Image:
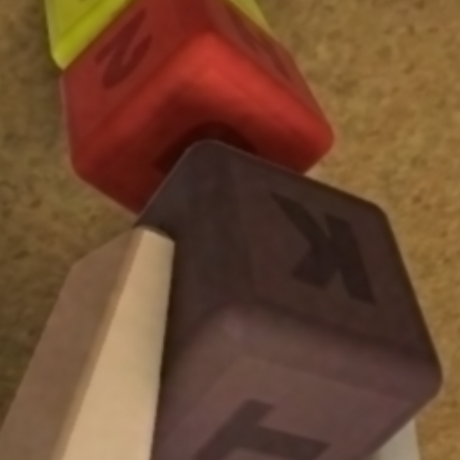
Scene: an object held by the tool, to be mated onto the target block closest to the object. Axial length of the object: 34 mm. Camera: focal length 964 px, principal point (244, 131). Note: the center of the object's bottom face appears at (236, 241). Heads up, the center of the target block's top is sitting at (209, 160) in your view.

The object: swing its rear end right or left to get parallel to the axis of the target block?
Right
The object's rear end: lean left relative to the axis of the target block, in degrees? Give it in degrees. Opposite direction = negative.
6.2
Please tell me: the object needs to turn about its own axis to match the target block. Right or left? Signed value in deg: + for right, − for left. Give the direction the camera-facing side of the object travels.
15.5
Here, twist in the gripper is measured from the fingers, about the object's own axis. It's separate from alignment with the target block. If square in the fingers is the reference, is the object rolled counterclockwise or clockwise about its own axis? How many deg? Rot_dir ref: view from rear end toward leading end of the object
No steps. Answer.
6.0 degrees counterclockwise
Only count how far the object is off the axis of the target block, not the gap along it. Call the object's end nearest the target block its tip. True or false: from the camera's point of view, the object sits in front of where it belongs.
False
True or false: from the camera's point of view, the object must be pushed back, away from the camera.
False
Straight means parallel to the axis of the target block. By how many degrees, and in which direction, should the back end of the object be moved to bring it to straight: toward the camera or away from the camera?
4.9°, toward the camera
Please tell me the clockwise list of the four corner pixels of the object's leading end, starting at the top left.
(198, 127), (385, 202), (267, 333), (88, 279)
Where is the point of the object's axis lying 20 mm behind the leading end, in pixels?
(255, 346)
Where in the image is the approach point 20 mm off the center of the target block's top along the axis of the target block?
(235, 234)
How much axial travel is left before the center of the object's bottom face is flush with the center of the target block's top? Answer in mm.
19.6 mm
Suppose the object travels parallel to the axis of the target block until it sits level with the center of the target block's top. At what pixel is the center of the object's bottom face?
(211, 168)
